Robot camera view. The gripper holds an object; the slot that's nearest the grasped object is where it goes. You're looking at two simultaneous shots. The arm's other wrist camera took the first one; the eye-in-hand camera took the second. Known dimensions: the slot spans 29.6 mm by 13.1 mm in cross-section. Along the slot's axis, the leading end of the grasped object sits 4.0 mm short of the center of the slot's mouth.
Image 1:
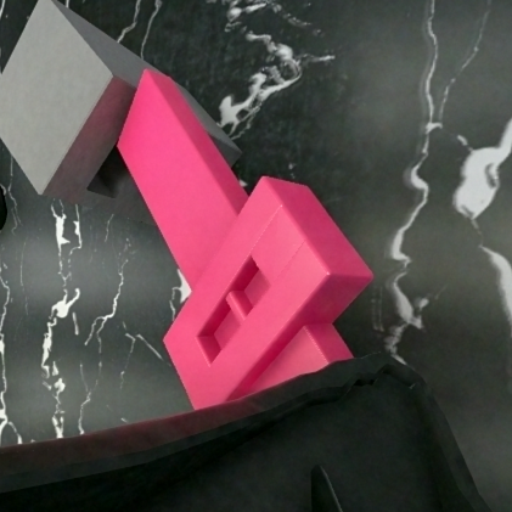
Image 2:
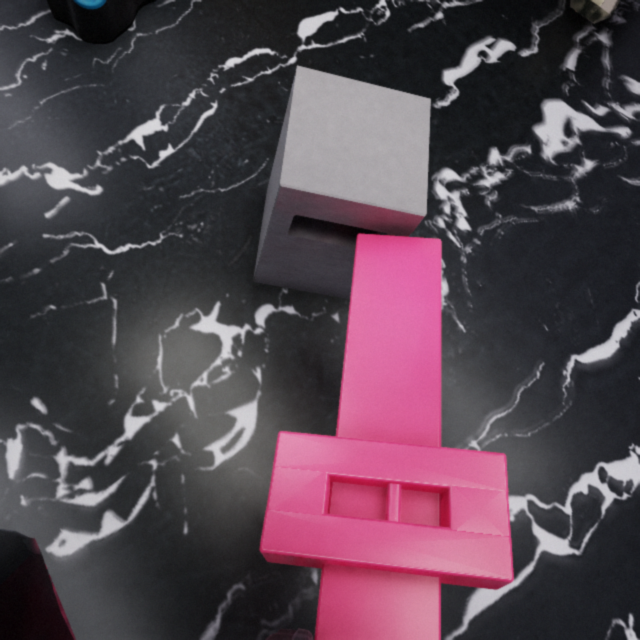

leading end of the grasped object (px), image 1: x=142, y=112
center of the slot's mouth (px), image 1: x=124, y=159

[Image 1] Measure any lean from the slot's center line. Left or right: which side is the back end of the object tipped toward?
Left

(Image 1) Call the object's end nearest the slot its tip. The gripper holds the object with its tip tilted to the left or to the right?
The tip is tilted to the right.
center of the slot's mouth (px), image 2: x=336, y=234
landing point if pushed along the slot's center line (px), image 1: x=135, y=104
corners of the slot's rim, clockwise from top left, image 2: x=294, y=214, x=388, y=233, x=375, y=252, x=287, y=234
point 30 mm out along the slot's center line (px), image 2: x=327, y=323
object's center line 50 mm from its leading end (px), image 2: x=389, y=395
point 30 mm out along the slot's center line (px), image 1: x=172, y=221
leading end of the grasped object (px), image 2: x=397, y=244
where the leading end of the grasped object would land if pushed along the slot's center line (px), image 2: x=398, y=232
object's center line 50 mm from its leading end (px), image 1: x=209, y=227

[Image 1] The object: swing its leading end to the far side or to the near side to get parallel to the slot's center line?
near side

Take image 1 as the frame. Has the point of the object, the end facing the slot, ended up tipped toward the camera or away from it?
Away from it

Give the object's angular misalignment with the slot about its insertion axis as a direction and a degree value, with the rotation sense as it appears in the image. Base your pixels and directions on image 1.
anticlockwise 16 deg

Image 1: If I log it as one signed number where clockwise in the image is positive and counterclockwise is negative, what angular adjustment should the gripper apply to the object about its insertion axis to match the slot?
16°

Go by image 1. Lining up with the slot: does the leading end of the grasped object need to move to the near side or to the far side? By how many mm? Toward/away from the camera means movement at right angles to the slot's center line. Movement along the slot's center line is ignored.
far side, 13.7 mm

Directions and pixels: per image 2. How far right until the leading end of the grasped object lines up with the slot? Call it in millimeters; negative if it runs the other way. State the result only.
-19.0

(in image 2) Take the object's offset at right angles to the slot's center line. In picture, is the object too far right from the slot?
Yes

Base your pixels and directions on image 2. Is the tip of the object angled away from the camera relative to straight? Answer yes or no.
yes

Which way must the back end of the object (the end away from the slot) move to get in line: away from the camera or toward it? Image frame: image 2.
Away from the camera
